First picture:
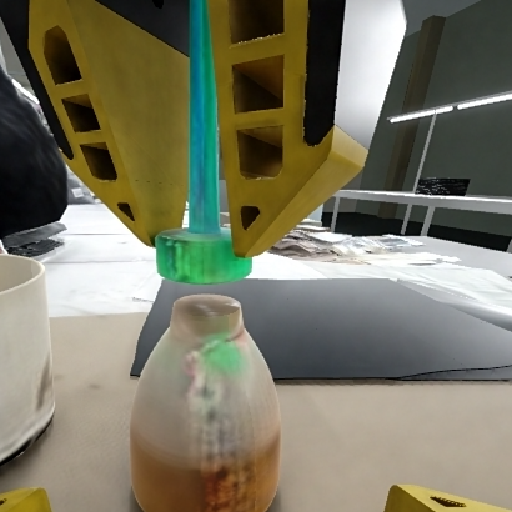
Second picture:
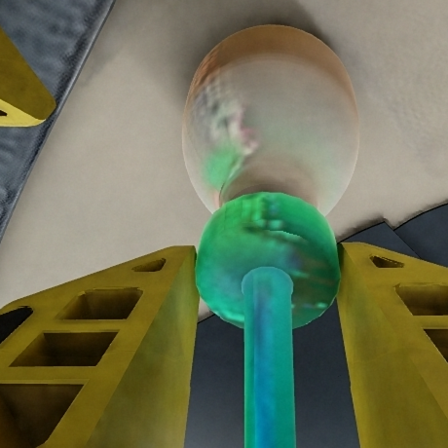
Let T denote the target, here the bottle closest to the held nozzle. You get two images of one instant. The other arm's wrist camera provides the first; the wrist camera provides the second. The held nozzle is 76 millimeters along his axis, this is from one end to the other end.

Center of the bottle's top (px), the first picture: [207, 304]
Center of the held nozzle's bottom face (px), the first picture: [204, 271]
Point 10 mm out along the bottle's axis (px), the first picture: [207, 276]
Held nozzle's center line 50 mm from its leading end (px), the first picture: [201, 83]
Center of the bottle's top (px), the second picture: [268, 223]
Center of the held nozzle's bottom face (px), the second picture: [267, 247]
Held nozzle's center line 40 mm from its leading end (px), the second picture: [266, 409]
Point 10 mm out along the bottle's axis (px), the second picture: [267, 247]
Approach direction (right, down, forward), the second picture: [0.05, -0.49, 0.87]
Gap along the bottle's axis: 12 mm
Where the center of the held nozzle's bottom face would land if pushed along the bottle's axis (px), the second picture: [268, 218]
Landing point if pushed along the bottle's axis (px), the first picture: [204, 305]
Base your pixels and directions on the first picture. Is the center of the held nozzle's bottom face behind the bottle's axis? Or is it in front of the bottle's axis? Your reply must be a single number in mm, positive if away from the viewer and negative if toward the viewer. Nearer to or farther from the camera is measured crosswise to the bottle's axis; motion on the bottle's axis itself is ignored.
-1
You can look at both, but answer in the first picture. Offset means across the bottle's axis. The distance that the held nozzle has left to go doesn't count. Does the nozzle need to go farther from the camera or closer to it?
Farther from the camera, by 1 mm.
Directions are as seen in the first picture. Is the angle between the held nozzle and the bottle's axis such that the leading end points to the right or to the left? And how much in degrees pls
Right, 1°
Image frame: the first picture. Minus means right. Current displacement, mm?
1 mm
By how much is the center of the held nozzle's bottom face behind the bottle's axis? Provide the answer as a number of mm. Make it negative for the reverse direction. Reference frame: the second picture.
-2
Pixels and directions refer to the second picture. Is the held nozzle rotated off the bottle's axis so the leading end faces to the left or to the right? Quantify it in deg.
Left, 1°
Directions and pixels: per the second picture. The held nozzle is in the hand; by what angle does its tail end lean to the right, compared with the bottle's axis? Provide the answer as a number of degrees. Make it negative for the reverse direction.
1
